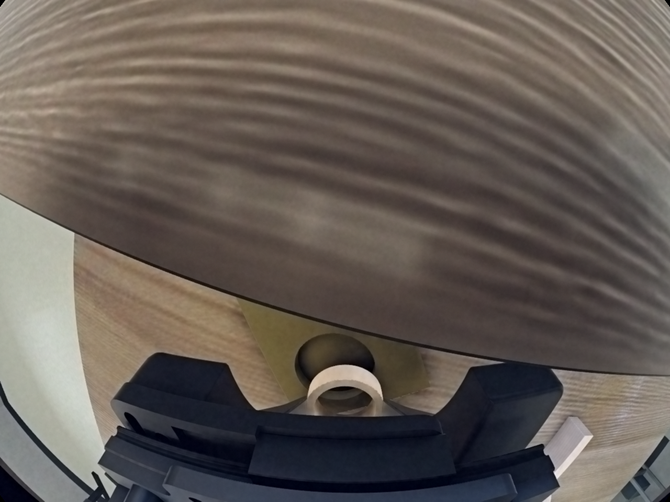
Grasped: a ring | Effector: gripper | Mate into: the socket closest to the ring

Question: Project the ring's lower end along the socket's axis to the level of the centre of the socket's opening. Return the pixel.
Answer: [345, 388]
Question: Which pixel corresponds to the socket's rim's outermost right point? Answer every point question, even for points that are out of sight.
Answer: [374, 373]
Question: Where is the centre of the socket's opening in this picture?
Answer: [334, 368]
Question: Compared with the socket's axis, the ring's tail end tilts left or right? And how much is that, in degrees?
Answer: right, 3°
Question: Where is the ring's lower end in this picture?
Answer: [345, 393]
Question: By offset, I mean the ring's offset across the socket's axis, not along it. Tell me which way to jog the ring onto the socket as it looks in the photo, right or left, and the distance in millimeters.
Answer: Left, 8 millimeters
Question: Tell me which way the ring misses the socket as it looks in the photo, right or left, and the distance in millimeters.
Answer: Right, 8 millimeters
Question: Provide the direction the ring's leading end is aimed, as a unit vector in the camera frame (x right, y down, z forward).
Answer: [0.04, -0.15, 0.99]
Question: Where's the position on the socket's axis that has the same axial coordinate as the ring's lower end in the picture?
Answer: [333, 373]
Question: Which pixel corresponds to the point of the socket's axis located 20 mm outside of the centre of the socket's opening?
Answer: [330, 388]
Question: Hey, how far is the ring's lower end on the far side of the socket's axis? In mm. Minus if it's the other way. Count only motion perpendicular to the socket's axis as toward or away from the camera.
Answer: 13
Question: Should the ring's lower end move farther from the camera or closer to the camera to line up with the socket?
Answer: closer
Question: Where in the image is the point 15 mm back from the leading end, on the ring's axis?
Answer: [344, 410]
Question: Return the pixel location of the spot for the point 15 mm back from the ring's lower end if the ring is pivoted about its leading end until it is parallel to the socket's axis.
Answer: [343, 410]
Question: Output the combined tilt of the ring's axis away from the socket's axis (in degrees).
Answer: 3°
